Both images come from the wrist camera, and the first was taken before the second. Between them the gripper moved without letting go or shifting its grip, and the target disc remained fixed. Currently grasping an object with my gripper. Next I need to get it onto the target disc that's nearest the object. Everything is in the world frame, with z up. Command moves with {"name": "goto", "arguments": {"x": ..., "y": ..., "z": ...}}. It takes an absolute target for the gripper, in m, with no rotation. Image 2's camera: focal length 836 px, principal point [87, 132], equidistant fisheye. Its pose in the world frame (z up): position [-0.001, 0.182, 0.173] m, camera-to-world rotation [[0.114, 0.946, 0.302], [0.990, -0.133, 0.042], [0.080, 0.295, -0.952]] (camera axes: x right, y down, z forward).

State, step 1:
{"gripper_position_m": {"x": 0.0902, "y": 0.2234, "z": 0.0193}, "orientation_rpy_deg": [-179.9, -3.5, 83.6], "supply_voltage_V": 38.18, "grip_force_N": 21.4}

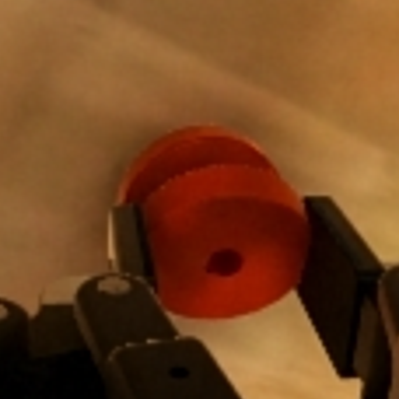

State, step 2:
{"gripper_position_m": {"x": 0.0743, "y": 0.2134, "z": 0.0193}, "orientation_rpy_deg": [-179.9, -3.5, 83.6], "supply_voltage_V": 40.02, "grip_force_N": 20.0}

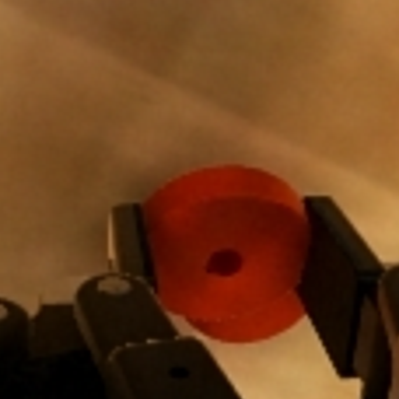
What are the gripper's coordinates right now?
{"x": 0.0743, "y": 0.2134, "z": 0.0193}

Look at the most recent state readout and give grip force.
20.0 N

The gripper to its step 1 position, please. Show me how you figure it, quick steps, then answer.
Now at {"x": 0.0743, "y": 0.2134, "z": 0.0193}
Move by {"x": 0.0159, "y": 0.0100, "z": 0.0000}
x: 0.0743 + 0.0159 = 0.0902
y: 0.2134 + 0.0100 = 0.2234
z: 0.0193 + 0.0000 = 0.0193
Answer: {"name": "goto", "arguments": {"x": 0.0902, "y": 0.2234, "z": 0.0193}}
